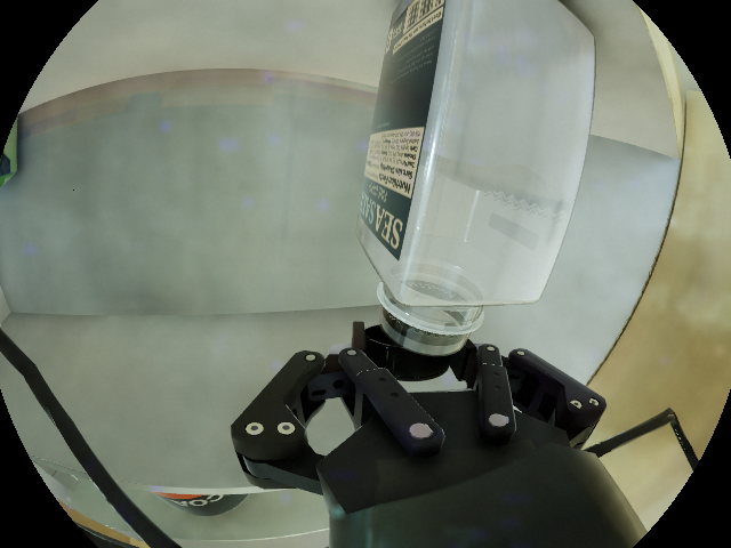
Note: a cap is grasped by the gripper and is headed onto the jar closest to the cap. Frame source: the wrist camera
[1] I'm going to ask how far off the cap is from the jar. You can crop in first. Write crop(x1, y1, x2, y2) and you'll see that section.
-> crop(320, 240, 500, 420)
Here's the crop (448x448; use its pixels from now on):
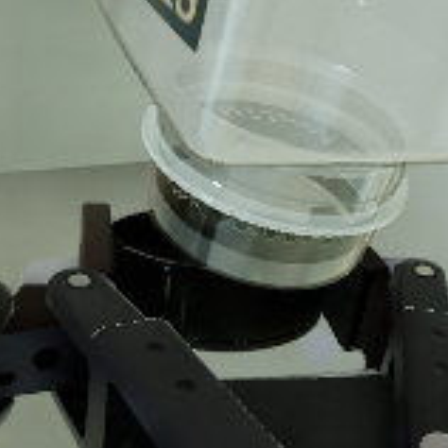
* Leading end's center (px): (218, 233)
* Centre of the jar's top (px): (257, 211)
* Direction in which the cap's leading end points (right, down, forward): [0.05, -1.00, -0.06]
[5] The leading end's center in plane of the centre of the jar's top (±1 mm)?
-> No
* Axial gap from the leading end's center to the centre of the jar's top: 17.8 mm
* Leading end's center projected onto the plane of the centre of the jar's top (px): (236, 173)
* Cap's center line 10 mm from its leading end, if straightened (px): (209, 264)
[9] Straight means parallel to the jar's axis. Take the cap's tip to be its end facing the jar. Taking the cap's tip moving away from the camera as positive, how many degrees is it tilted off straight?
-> 19°
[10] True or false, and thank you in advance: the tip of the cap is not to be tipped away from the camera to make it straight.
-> True
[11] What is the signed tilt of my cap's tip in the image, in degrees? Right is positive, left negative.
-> -12°
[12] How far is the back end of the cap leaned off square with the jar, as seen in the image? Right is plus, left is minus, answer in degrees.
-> 12°
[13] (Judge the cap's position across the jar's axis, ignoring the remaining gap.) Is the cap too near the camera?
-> No
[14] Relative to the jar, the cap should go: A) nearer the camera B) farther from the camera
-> A
